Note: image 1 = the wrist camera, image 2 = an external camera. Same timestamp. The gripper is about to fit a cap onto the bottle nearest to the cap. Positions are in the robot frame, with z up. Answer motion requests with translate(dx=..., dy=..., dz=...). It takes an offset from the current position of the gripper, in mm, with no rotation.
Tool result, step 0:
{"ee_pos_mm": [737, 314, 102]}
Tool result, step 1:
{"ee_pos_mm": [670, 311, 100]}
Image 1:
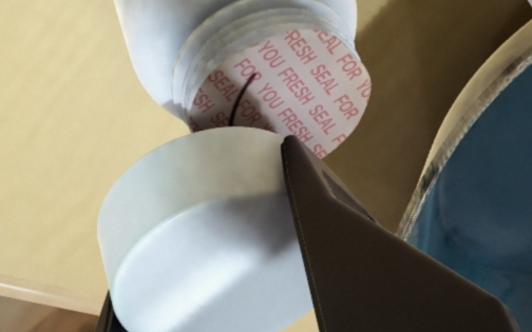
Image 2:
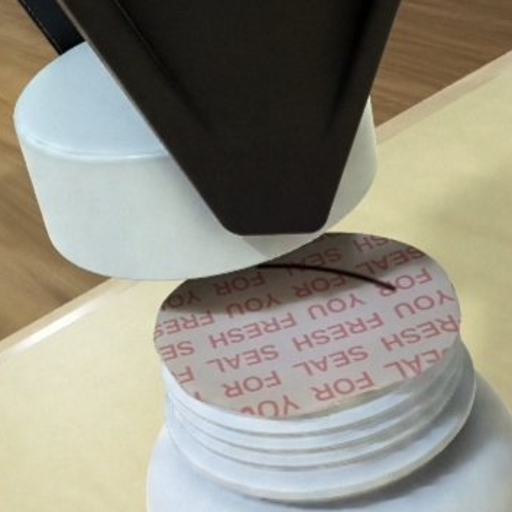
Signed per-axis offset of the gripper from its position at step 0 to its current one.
[-67, -3, -2]
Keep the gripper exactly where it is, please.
translate(dx=0, dy=0, dz=0)
